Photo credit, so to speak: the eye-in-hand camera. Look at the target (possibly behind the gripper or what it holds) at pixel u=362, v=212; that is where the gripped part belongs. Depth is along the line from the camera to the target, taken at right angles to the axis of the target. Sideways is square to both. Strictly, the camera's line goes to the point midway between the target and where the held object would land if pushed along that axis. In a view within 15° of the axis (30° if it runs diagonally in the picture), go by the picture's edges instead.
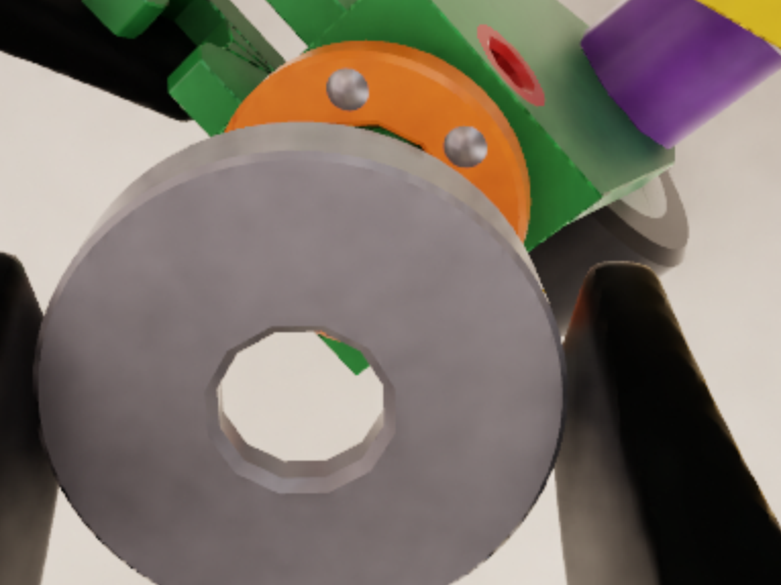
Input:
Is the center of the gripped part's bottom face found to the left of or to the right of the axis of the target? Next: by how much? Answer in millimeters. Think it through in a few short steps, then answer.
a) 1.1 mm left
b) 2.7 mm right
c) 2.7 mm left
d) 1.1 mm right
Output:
Leading end at x=305, y=359, target at x=362, y=212
Gap along the axis ≈ 35.6 mm
Pushed straight on, it lands at x=385, y=216
Its miss has a component of 21.8 px to the right
Scale that way ≈ 8.11 px/mm
Offset = 21.8 / 8.11 = 2.7 mm
Final answer: b
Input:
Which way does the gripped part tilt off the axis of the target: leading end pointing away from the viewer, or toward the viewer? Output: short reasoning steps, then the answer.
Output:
Leading end at x=305, y=359
10 mm back along its center line: x=300, y=409
If it were straight, that would be at x=273, y=415
The difference has a component of 16.5 px toward the viewer
At about 9.07 px/mm, that's 16.5 / 9.07 = 1.8 mm
Its rear end leans asin(1.8 / 10) = 10° that way, so its leading end points away from the viewer
Final answer: away
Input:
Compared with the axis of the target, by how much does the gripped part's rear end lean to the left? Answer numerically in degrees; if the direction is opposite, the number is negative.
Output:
-10
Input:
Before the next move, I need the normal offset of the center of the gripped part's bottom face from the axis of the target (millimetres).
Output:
2.9
